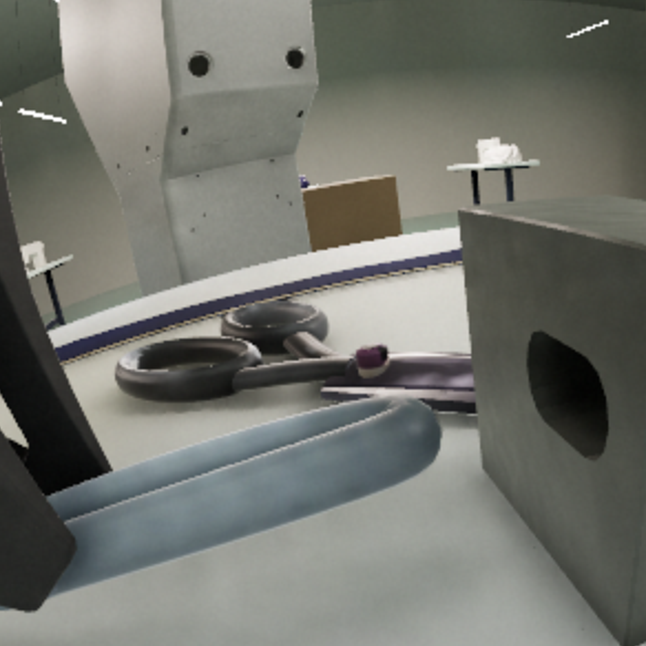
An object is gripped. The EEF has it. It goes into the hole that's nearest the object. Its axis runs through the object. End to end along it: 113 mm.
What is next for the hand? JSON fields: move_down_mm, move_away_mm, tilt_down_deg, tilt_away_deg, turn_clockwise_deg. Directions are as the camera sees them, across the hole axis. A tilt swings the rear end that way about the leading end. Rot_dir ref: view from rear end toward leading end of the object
{"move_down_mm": -0.5, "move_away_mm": -0.3, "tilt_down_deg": -1, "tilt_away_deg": -7, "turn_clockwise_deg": 0}
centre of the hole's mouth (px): x=563, y=392
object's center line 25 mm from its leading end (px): x=261, y=475
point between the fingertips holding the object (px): x=76, y=540
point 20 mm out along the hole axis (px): x=428, y=424
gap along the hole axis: 18.5 mm
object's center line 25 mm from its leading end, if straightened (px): x=256, y=475
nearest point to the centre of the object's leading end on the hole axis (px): x=439, y=422
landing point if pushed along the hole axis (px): x=563, y=396
